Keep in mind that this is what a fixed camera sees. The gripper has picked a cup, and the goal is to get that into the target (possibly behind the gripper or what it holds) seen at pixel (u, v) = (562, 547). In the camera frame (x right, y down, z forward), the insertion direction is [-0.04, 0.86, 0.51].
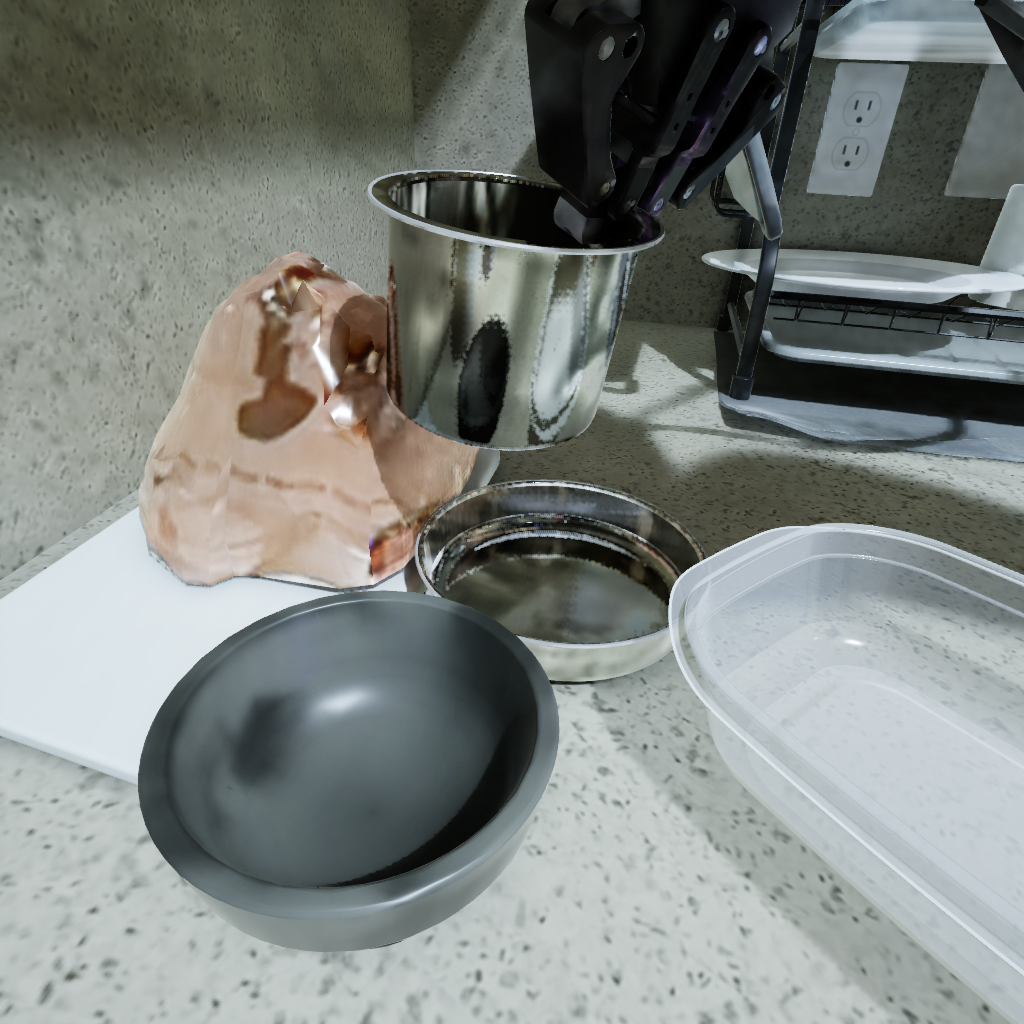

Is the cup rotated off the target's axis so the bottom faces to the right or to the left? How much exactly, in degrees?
left, 6°
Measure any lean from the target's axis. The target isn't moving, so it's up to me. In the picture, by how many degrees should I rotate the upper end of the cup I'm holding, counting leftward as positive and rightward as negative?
6°
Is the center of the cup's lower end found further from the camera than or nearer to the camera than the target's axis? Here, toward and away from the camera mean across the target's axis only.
further
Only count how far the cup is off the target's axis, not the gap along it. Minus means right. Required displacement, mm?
-34.7 mm
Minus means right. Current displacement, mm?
34.7 mm
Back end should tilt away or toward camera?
away
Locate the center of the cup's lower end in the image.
(492, 397)
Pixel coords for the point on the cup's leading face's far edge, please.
(500, 355)
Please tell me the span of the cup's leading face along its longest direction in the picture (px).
205 px
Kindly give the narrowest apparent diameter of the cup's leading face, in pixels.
96 px
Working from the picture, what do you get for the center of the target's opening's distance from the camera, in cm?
29.8 cm
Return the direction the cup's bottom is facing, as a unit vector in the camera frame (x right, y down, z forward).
[-0.15, 0.79, 0.60]
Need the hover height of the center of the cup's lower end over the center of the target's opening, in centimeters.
6.94 cm
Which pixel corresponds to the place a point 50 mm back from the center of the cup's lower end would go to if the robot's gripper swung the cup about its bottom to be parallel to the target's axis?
(495, 270)
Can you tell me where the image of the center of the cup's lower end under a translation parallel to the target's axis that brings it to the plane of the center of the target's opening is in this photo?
(488, 537)
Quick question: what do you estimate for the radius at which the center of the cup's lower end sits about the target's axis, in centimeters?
3.49 cm
